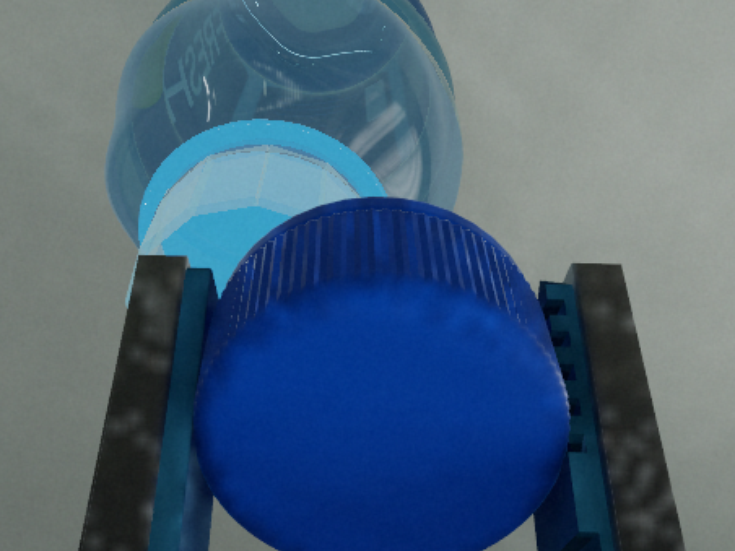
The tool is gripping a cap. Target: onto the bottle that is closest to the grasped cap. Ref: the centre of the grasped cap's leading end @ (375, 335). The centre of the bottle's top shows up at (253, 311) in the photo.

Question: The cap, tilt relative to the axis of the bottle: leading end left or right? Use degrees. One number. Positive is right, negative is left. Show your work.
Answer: Leading end at (375, 335)
20 mm back along its center line: (380, 446)
If it were straight, that would be at (378, 445)
The difference has a component of 2.0 px right
At about 9.32 px/mm, that's 2.0 / 9.32 = 0.2 mm
Its rear end leans asin(0.2 / 20) = 1° that way, so its leading end points left
So: -1
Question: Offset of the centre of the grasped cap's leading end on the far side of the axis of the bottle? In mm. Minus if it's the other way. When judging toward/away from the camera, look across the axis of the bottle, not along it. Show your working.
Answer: Leading end at (375, 335), bottle at (253, 311)
Gap along the axis ≈ 9.4 mm
Pushed straight on, it lands at (374, 295)
Its miss has a component of 26.7 px towards the camera
Scale that way ≈ 6.05 px/mm
Offset = 26.7 / 6.05 = 4.4 mm
So: -4.4
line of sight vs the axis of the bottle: 35°
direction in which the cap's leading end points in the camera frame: [0.02, -0.44, 0.90]
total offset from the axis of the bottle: 17.1 mm
